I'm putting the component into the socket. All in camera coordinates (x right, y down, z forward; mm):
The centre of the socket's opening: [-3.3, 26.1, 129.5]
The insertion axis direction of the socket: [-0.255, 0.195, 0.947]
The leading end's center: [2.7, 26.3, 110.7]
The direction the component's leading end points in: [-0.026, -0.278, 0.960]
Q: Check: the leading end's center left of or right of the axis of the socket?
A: Right
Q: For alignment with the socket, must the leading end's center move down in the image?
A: No
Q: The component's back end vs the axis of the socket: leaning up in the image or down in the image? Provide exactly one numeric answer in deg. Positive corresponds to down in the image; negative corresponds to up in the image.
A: +28
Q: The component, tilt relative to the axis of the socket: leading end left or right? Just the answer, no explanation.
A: Right
